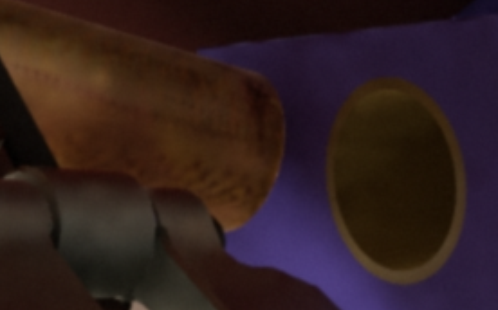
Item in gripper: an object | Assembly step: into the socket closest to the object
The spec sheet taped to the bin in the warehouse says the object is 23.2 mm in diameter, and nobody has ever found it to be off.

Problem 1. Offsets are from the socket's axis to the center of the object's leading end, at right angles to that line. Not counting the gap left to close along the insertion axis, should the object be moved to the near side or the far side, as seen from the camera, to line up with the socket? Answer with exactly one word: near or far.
near

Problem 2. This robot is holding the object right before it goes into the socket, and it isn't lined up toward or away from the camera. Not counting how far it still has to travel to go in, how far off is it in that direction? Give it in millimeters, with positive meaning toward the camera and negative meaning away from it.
-17.5 mm

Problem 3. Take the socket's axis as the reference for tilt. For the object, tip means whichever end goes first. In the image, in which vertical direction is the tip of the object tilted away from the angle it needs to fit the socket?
Down

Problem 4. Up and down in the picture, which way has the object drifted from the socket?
Up

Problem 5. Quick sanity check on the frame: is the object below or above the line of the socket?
Above

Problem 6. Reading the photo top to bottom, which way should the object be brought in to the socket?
Toward the bottom
